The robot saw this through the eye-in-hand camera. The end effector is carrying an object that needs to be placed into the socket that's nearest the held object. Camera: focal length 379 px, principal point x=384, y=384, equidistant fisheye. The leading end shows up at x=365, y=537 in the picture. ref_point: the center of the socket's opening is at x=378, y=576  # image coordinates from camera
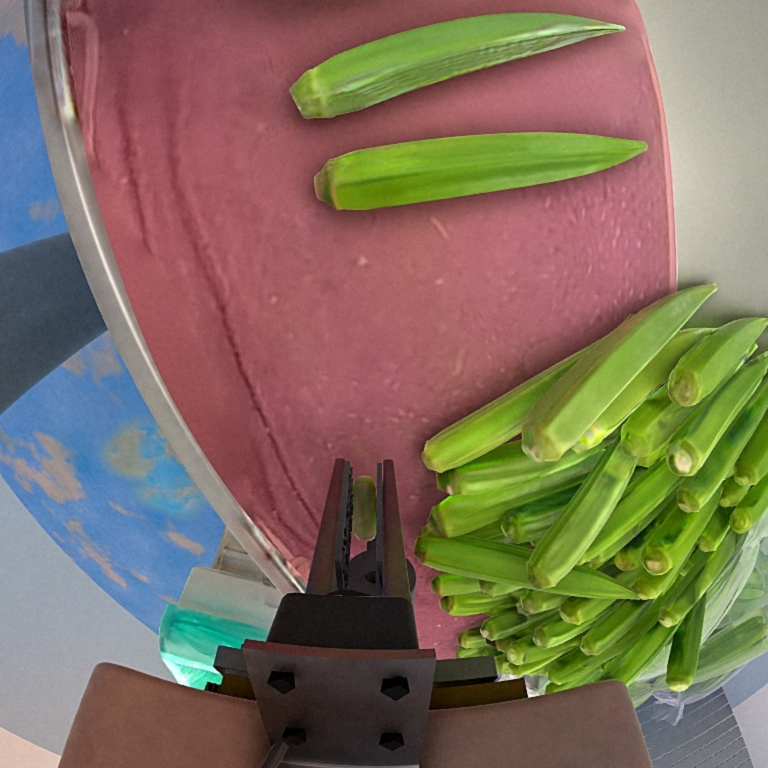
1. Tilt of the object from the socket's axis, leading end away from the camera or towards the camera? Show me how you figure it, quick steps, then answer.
Leading end at x=365, y=537
30 mm back along its center line: x=361, y=482
If it were straight, that would be at x=361, y=492
The difference has a component of 11.2 px away from the camera
At about 1.68 px/mm, that's 11.2 / 1.68 = 6.7 mm
Its rear end leans asin(6.7 / 30) = 13° that way, so its leading end points towards the camera
=> towards

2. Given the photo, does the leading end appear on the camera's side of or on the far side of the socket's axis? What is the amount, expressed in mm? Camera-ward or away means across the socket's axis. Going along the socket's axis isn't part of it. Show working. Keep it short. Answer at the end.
Leading end at x=365, y=537, socket at x=378, y=576
Gap along the axis ≈ 23.0 mm
Pushed straight in, it lands at x=368, y=565
Its miss has a component of 12.6 px away from the camera
Scale that way ≈ 1.64 px/mm
Offset = 12.6 / 1.64 = 7.7 mm
=> far side, 7.7 mm
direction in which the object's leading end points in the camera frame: [0.04, 0.96, 0.28]
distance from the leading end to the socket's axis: 8.9 mm
